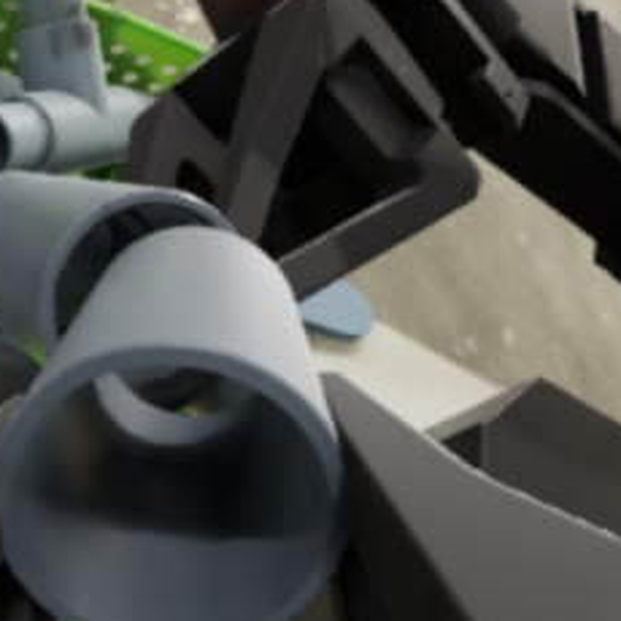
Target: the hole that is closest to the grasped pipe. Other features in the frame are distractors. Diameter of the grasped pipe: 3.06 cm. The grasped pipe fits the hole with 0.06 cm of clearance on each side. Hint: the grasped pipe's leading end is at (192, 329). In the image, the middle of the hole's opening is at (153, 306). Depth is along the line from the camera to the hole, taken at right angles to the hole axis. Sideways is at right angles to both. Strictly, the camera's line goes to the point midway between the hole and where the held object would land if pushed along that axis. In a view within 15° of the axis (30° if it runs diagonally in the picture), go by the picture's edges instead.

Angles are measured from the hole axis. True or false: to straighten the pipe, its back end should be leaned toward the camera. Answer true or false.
false
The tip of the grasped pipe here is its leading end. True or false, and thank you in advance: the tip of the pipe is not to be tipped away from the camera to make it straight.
True
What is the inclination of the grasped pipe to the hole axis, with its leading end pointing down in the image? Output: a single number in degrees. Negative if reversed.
-15.5
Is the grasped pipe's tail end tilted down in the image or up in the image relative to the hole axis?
down
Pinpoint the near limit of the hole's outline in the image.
(64, 265)
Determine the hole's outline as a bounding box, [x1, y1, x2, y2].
[55, 204, 241, 404]
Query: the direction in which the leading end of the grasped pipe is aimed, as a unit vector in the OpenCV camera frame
[0.06, -0.09, 0.99]
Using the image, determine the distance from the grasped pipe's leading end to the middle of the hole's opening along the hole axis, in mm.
15 mm
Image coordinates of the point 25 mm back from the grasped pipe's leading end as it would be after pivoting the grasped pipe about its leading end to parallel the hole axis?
(283, 369)
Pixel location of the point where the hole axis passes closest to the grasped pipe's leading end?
(193, 323)
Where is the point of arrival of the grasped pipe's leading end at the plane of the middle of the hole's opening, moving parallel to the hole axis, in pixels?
(152, 311)
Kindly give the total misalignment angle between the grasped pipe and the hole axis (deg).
28.1°
